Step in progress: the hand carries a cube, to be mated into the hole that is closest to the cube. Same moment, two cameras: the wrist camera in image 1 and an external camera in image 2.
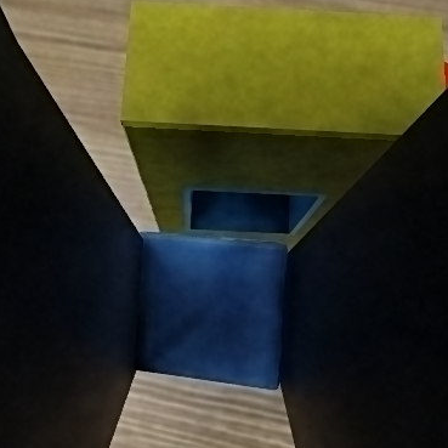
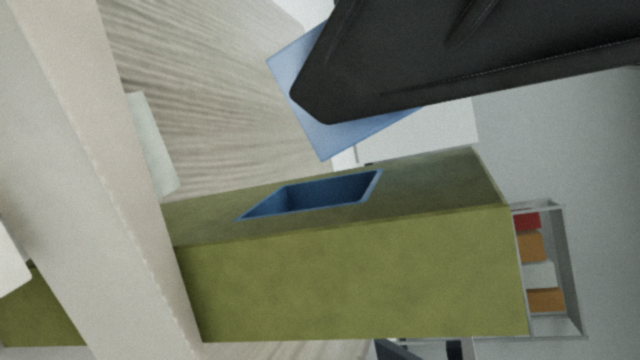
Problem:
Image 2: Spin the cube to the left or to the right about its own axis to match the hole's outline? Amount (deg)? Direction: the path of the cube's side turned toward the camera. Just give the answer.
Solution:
8° left

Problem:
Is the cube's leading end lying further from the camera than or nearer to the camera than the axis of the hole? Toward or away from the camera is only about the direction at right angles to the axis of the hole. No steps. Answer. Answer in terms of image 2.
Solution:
further

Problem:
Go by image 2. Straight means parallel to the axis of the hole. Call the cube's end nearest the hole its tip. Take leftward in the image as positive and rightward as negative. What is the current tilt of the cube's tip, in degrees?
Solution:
-15°

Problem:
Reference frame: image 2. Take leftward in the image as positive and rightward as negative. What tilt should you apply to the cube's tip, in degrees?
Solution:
15°

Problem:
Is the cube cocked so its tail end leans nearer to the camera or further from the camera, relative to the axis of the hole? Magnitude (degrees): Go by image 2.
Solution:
6° further

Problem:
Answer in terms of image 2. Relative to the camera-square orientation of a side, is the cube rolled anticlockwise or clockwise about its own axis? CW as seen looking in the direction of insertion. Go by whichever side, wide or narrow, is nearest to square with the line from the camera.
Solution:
clockwise

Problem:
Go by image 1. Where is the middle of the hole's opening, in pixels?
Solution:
(246, 215)

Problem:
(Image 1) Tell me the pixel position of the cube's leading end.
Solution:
(218, 236)

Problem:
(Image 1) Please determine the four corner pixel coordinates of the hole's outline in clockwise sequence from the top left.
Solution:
(187, 189), (319, 196), (291, 234), (190, 229)

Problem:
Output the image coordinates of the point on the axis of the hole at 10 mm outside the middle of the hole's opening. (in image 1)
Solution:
(244, 250)

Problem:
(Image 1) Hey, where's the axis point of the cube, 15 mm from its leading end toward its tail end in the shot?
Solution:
(213, 303)

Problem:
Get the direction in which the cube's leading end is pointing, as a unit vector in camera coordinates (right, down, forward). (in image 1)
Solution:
[0.07, -0.99, -0.10]

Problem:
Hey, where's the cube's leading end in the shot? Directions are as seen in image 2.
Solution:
(377, 131)

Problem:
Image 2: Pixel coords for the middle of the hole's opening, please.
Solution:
(314, 192)

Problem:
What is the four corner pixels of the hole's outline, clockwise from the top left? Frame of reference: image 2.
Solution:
(237, 219), (284, 186), (379, 169), (359, 201)

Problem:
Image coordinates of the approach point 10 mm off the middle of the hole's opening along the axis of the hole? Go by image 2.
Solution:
(306, 157)

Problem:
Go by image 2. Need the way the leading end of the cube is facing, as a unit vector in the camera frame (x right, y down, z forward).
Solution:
[0.48, 0.88, 0.06]

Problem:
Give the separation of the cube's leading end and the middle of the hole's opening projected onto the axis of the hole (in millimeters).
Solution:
12.0

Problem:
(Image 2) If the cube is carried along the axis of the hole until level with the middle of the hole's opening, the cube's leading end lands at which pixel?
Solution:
(386, 173)

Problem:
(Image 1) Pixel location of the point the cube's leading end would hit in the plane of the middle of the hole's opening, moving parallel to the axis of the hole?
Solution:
(221, 186)

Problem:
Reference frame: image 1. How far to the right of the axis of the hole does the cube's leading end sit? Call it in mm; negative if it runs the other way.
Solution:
-6.5

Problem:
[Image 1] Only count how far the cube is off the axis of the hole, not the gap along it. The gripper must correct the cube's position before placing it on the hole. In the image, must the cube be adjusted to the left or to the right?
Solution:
To the right
